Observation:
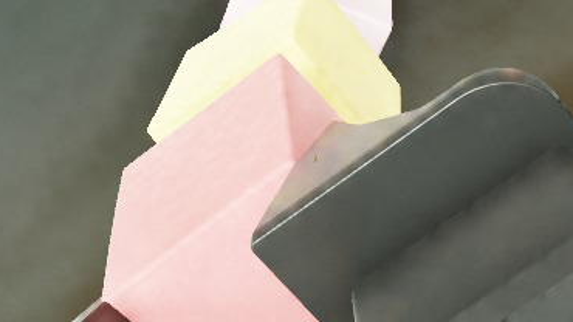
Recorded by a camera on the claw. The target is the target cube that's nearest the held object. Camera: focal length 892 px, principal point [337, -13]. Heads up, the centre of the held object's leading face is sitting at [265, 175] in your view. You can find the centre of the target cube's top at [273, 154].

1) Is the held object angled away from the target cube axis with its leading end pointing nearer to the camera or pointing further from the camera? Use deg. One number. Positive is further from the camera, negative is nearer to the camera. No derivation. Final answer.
3
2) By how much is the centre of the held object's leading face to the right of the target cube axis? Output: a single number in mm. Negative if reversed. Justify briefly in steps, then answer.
Leading end at [265, 175], target cube at [273, 154]
Gap along the axis ≈ 7.3 mm
Pushed straight on, it lands at [271, 152]
Its miss has a component of 2.2 px to the left
Scale that way ≈ 5.34 px/mm
Offset = 2.2 / 5.34 = 0.4 mm
Final answer: -0.4
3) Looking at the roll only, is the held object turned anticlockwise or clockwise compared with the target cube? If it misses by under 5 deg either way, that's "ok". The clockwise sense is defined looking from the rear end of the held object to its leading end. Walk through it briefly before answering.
Across its leading end, its midline runs from [190, 230] to [343, 117]
Matched to the target cube, that would run from [188, 229] to [345, 119]
So it's rolled about 2° anticlockwise
Final answer: ok
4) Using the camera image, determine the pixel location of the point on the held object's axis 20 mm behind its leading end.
[272, 244]
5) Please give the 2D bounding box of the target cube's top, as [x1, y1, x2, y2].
[142, 36, 403, 259]
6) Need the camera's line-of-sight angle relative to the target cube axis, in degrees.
33
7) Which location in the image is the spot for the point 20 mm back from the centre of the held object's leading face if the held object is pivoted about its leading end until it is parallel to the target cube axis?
[249, 246]
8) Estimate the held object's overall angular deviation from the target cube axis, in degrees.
11
